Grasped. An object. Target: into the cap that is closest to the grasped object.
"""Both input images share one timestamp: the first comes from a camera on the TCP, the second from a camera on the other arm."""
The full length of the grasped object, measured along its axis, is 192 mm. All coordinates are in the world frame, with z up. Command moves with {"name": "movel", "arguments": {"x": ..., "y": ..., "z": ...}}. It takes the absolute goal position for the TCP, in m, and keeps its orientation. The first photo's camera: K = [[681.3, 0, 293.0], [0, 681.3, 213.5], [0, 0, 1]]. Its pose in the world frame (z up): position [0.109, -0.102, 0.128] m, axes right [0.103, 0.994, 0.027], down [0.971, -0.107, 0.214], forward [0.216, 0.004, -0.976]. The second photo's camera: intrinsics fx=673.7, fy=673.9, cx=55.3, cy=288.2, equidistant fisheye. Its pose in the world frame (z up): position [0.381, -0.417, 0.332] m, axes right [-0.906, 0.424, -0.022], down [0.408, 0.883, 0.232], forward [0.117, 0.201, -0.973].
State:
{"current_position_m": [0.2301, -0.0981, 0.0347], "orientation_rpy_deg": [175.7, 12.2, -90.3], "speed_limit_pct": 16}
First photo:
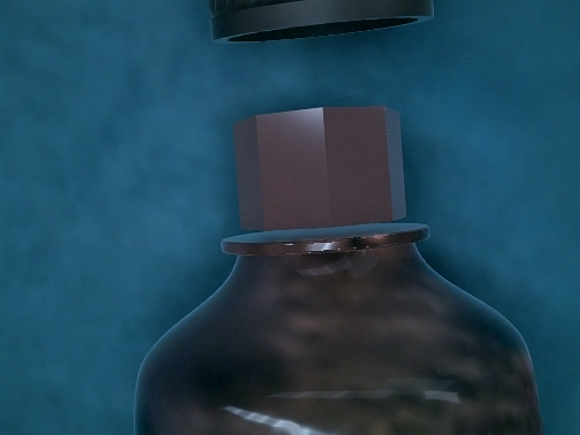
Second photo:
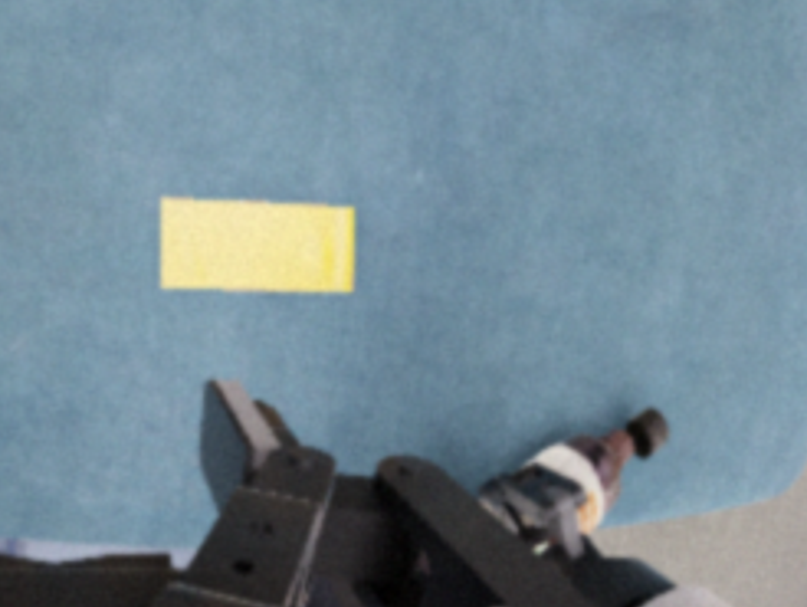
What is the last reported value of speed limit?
16%
